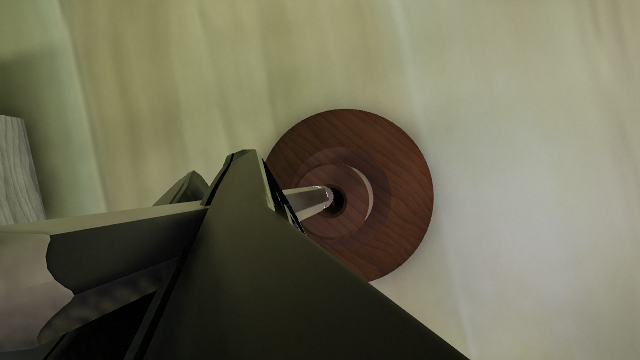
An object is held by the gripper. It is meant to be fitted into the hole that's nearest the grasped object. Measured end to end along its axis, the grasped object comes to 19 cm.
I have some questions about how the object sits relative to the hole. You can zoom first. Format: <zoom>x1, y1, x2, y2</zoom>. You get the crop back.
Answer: <zoom>290, 150, 390, 250</zoom>
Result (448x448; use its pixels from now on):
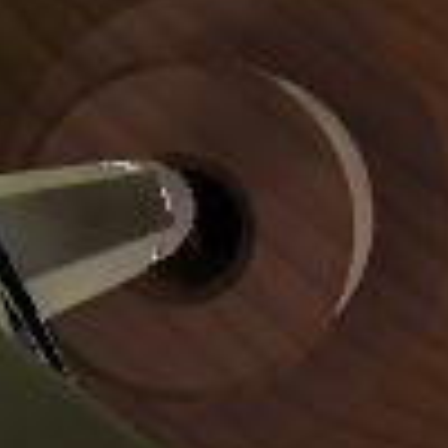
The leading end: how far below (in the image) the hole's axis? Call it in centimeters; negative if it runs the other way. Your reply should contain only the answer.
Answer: -0.15
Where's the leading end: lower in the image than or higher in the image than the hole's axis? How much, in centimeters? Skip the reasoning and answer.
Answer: 0.15 cm higher
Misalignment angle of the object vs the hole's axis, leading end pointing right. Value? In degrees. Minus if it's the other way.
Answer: -0.2
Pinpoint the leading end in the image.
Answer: [150, 208]
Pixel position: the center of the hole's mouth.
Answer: [179, 229]
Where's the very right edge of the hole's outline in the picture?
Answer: [248, 229]
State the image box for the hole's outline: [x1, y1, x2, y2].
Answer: [111, 160, 247, 297]
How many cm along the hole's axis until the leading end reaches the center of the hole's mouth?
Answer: Hard to tell from nearly end-on: probably 0.00 to 0.80 cm. A look from the side would help.
